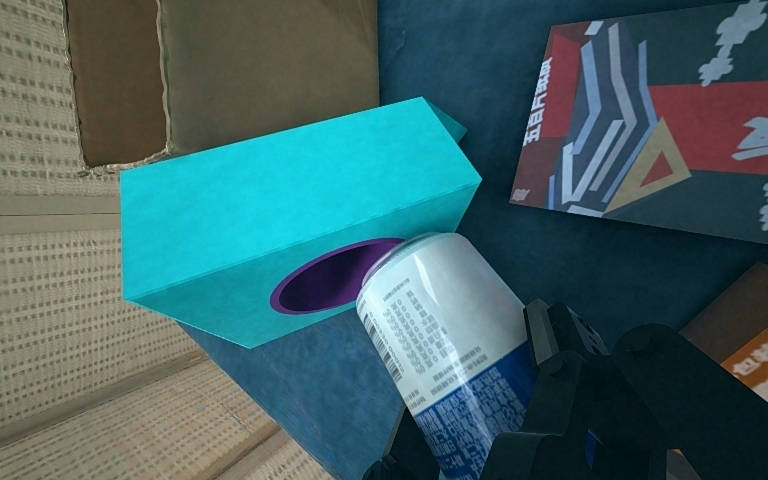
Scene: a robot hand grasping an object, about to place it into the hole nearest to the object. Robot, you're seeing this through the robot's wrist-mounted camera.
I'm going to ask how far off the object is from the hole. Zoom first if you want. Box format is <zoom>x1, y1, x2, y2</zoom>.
<zoom>190, 110, 560, 480</zoom>
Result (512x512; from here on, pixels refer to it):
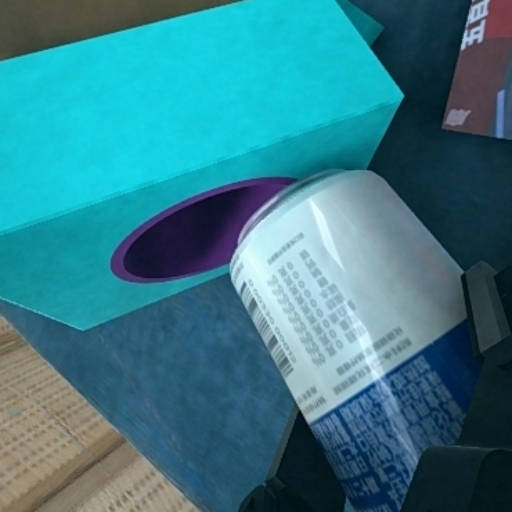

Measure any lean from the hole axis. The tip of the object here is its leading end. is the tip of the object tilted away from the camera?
yes

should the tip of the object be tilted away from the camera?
no

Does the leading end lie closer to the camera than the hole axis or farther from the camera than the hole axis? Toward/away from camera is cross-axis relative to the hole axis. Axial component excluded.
Closer

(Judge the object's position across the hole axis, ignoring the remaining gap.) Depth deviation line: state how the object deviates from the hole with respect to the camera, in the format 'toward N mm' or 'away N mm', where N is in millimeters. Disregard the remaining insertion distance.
toward 4 mm

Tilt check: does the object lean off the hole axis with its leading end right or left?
Left

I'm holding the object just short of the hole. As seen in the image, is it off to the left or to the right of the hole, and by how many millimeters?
To the right, 30 mm

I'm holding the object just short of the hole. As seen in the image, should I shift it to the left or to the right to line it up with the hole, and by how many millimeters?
To the left, 30 mm
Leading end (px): [296, 213]
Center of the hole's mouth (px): [218, 236]
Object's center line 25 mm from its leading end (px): [335, 270]
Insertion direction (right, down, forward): [-0.39, -0.82, 0.42]
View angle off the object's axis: 68°
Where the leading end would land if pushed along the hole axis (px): [289, 200]
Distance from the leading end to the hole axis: 0.030 m
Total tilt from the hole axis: 8°
